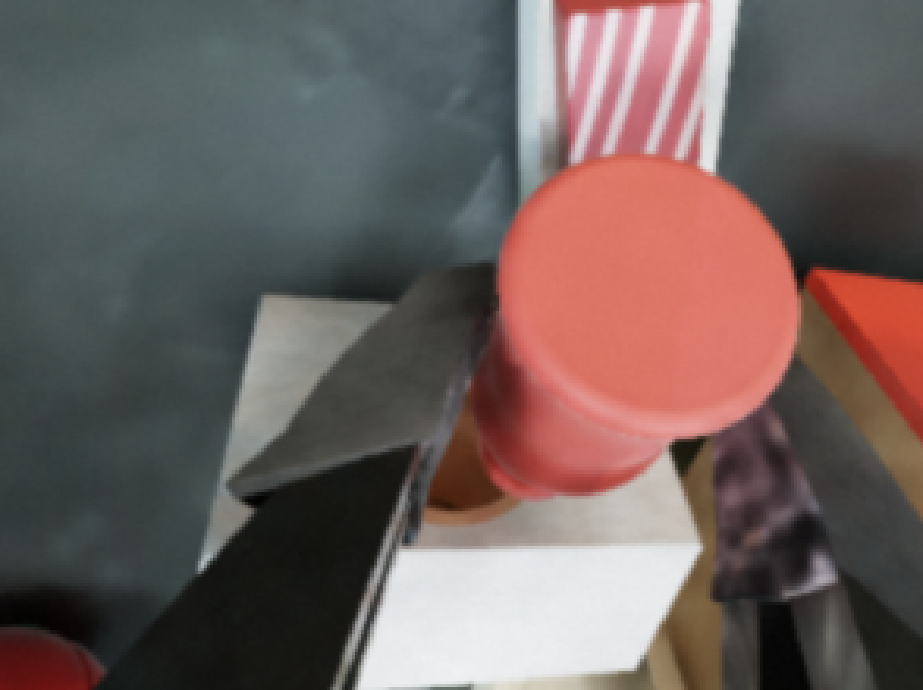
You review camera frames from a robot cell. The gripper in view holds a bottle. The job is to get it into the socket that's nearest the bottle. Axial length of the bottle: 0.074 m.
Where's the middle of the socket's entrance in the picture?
[451, 440]
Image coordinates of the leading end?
[534, 439]
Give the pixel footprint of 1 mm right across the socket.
5.2
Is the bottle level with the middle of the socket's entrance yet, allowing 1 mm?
No
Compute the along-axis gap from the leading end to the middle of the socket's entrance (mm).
14 mm
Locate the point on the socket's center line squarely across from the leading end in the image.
[467, 388]
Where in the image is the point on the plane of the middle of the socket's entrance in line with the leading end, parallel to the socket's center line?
[515, 491]
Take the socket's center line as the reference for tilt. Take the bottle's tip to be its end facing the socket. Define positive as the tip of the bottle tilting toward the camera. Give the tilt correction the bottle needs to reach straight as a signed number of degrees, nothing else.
28
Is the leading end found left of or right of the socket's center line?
Right
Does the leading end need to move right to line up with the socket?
No
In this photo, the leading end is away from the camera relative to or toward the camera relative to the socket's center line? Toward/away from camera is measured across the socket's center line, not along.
Toward
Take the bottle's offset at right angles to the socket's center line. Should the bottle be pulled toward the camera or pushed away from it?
pushed
